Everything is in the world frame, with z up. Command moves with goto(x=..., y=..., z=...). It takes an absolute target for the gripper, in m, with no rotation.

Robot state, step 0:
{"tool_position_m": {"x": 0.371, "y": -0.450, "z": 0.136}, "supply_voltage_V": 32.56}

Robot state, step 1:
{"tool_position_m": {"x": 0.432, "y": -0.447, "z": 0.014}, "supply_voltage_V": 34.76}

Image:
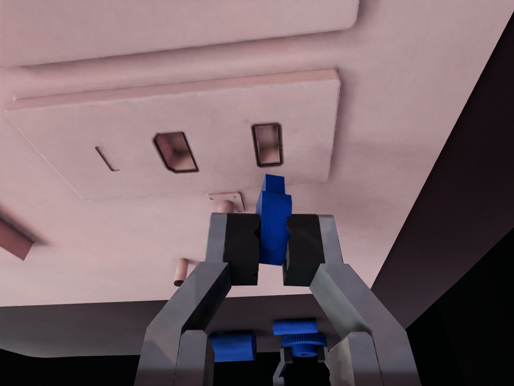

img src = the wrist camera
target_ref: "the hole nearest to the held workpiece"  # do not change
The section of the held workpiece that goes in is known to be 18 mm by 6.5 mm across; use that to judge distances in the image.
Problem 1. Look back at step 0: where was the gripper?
{"x": 0.371, "y": -0.450, "z": 0.136}

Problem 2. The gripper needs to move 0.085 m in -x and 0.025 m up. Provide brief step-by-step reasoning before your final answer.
Now at {"x": 0.432, "y": -0.447, "z": 0.014}
Move by {"x": -0.085, "y": 0.000, "z": 0.025}
x: 0.432 - 0.085 = 0.347
y: -0.447 + 0.000 = -0.447
z: 0.014 + 0.025 = 0.039
Answer: goto(x=0.347, y=-0.447, z=0.039)

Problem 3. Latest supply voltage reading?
34.76 V
